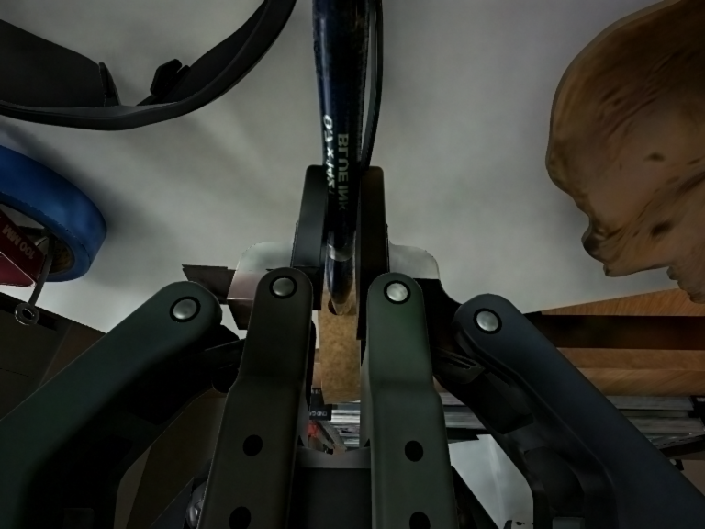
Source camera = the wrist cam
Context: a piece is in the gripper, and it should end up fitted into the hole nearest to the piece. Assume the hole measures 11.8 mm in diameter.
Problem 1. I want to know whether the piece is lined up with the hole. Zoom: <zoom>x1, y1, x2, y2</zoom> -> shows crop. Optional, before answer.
<zoom>300, 250, 400, 350</zoom>
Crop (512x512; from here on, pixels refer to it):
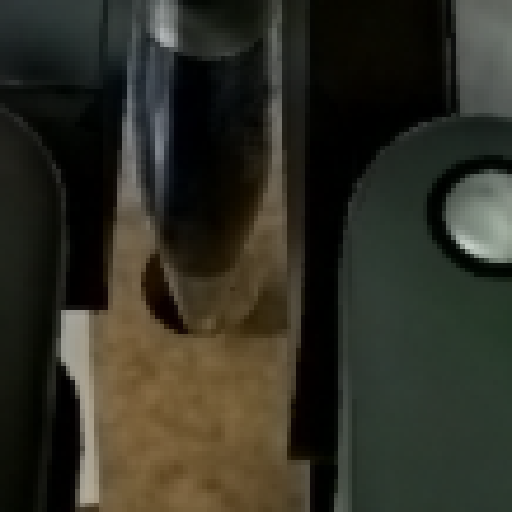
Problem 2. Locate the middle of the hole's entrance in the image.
(201, 282)
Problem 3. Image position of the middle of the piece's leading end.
(201, 324)
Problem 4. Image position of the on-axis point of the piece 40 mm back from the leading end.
(202, 89)
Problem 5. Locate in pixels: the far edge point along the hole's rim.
(199, 230)
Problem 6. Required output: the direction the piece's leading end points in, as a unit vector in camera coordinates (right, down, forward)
[-0.03, 0.56, 0.82]
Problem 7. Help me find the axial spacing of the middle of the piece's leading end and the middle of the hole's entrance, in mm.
5.0 mm
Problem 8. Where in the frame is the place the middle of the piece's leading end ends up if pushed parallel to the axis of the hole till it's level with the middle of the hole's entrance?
(201, 348)
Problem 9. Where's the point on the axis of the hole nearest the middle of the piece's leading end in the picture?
(200, 258)
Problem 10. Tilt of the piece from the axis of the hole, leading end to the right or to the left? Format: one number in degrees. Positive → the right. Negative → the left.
-1
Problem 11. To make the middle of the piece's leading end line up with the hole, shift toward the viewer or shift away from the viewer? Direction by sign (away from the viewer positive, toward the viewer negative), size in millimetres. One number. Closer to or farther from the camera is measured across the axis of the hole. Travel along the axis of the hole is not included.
7.2
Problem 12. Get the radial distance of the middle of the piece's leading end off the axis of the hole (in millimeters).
7.2 mm
